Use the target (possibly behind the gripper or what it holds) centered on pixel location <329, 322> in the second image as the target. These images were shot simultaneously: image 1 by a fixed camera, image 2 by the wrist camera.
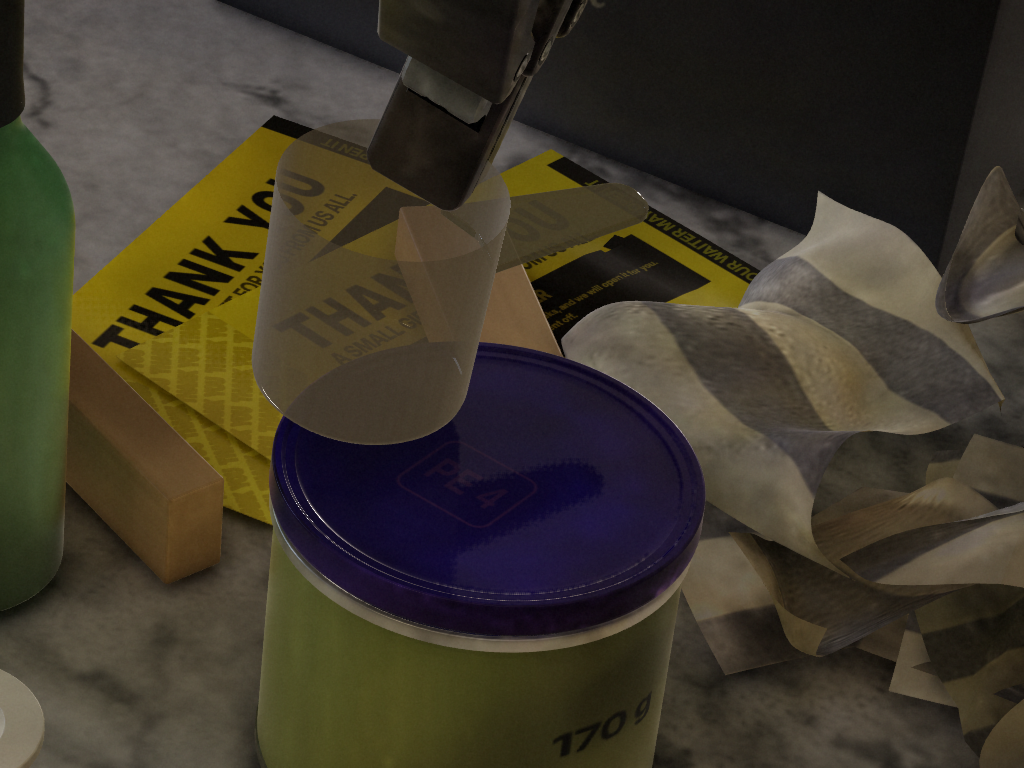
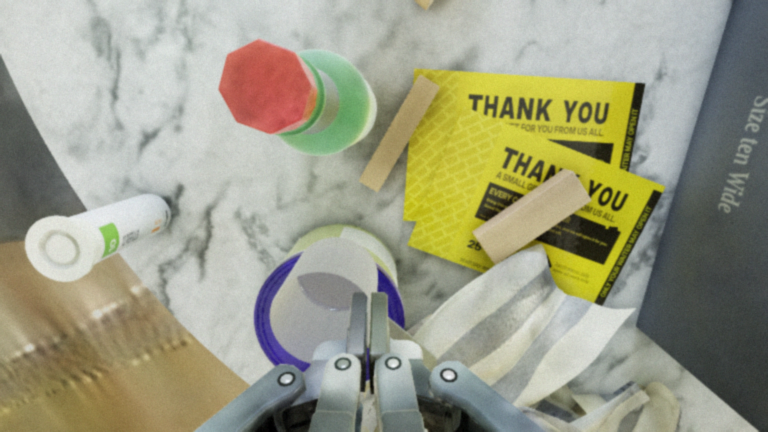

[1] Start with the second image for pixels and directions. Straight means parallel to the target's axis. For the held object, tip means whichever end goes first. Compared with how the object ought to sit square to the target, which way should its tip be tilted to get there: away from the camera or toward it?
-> Away from the camera
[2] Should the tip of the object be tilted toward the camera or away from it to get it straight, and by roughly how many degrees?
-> Away from the camera, 5°
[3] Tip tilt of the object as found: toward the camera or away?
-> As found, the tip is tilted 5° toward the camera.
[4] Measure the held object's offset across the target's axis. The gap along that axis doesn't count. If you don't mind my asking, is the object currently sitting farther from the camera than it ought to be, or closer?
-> closer
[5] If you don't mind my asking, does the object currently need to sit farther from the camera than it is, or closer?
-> farther
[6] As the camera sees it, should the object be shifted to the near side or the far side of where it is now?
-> the far side
